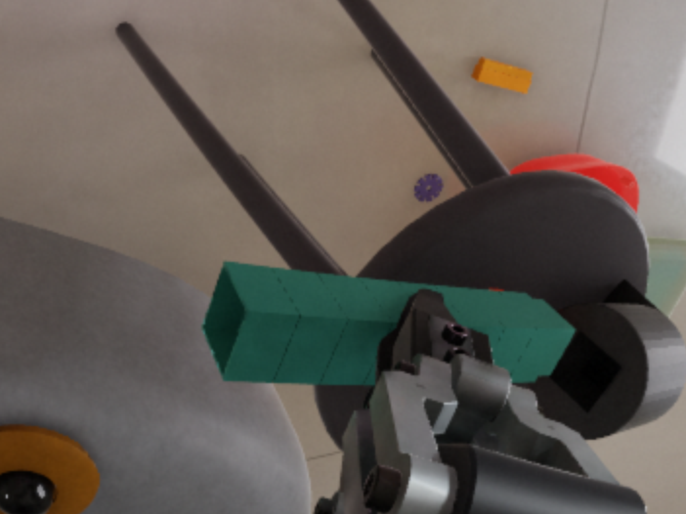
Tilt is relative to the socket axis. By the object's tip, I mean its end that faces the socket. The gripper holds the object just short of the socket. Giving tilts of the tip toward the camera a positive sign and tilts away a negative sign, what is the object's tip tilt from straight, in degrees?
+11°
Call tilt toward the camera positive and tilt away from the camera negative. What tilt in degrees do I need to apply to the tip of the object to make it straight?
-11°
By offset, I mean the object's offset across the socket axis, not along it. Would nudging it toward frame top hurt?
Yes
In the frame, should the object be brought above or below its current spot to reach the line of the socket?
Below
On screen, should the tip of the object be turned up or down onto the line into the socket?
up
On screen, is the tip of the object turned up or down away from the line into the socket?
down
